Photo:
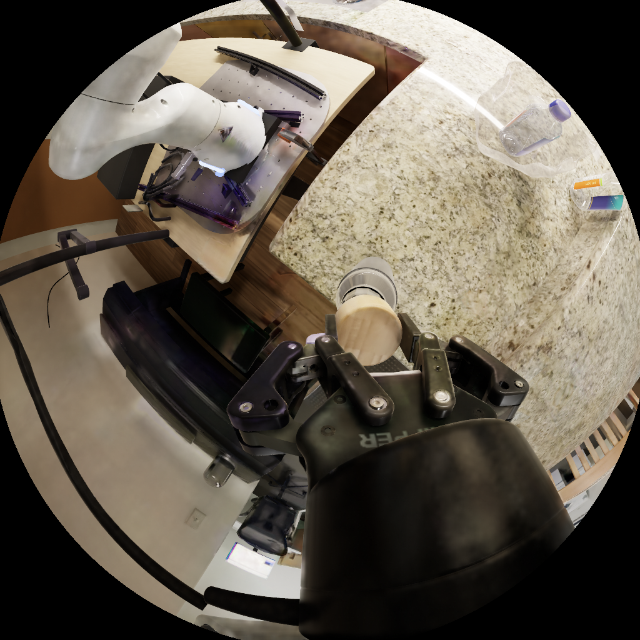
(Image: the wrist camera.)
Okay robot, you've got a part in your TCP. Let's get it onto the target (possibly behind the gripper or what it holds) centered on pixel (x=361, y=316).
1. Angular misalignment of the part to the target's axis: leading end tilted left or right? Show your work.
Leading end at (364, 324)
20 mm back along its center line: (368, 336)
If it were straight, that would be at (361, 334)
The difference has a component of 7.3 px right
At about 1.4 px/mm, that's 7.3 / 1.4 = 5.2 mm
Its back end leans asin(5.2 / 20) = 15° that way, so its leading end points left
Final answer: left
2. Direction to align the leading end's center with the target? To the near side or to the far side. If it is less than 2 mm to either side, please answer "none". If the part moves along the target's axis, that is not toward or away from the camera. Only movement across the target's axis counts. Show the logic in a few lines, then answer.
Leading end at (364, 324), target at (361, 316)
Gap along the axis ≈ 25.6 mm
Pushed straight on, it lands at (366, 313)
Its miss has a component of 3.7 px to the near side
Scale that way ≈ 1.05 px/mm
Offset = 3.7 / 1.05 = 3.5 mm
Final answer: far side
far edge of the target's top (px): (355, 336)
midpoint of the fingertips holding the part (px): (365, 323)
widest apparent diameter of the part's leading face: 62 px
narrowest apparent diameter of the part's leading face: 56 px
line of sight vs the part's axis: 27 degrees
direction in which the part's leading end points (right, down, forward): [0.02, -0.41, 0.91]
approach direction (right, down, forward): [0.27, -0.35, 0.90]
